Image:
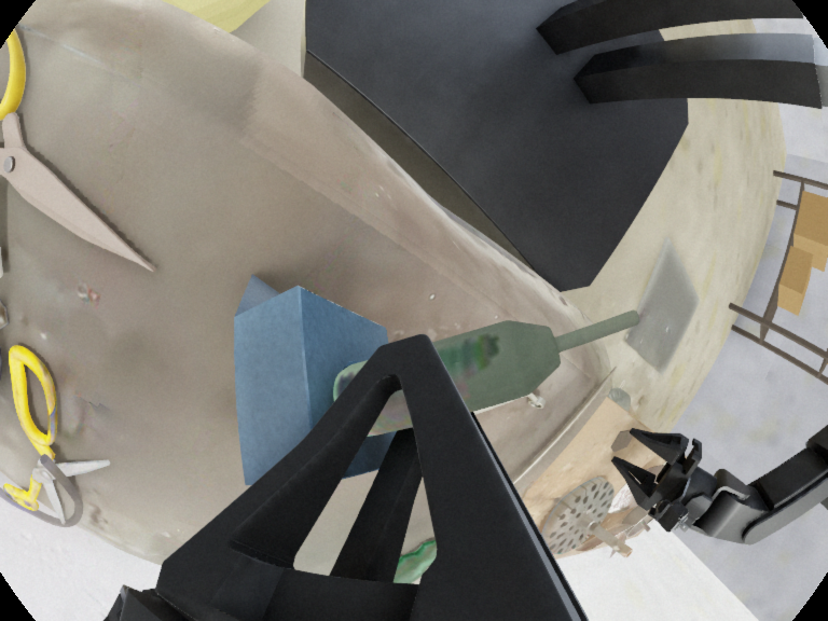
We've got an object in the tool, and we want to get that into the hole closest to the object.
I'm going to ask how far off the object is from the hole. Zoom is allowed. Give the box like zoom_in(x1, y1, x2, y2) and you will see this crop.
zoom_in(220, 200, 590, 570)
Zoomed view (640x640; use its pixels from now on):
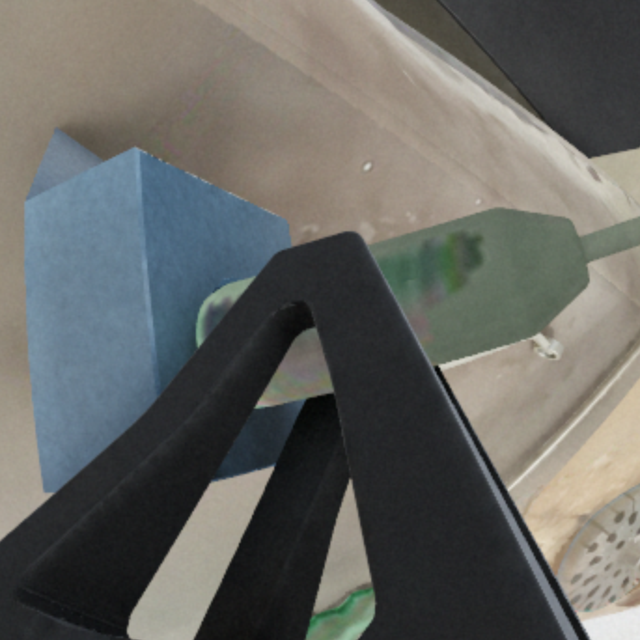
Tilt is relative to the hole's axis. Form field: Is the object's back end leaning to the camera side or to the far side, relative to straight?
The back end leans 2° to the far side.
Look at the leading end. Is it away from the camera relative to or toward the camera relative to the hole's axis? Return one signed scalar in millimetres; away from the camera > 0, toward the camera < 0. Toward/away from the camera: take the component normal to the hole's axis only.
-9
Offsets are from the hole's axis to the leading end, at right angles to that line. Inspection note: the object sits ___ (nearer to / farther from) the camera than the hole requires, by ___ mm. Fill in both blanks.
Nearer to, 9 mm
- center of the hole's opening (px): [247, 342]
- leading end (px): [229, 349]
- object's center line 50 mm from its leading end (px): [519, 270]
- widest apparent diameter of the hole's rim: 134 px
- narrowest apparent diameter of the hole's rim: 70 px
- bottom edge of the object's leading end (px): [244, 407]
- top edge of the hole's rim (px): [232, 277]
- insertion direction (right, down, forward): [-0.89, 0.31, 0.32]
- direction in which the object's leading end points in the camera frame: [-0.90, 0.31, 0.30]
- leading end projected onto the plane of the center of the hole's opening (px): [221, 351]
